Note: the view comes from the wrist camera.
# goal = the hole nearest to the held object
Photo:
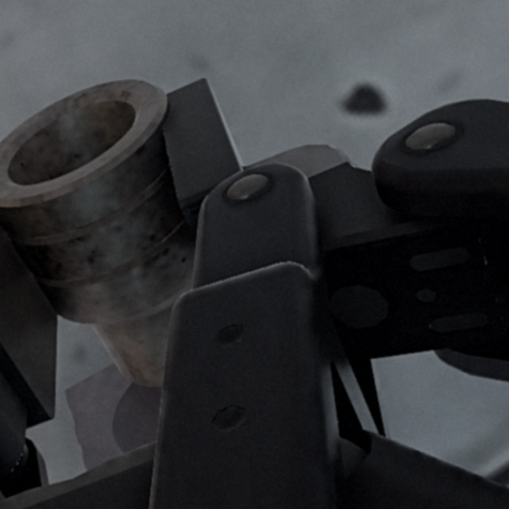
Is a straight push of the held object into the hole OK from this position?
No. Swing the held object's tail end 5° away from the viewer, pivoting on its leading end. Shift the held object 2.8 mm to the left. Then push it straight in.
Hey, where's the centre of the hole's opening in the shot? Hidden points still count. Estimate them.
[192, 396]
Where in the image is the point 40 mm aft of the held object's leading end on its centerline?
[75, 150]
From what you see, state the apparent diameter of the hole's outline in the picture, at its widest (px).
179 px
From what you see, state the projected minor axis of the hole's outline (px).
107 px
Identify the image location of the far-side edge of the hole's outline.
[168, 353]
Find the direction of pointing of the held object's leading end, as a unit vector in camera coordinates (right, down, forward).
[0.42, 0.73, 0.53]
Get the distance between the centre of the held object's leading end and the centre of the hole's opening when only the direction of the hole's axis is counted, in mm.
11.9 mm
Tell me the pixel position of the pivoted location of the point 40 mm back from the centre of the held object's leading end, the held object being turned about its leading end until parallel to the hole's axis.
[70, 144]
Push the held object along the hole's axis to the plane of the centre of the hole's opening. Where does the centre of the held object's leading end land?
[205, 388]
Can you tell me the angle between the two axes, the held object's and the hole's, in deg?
5°
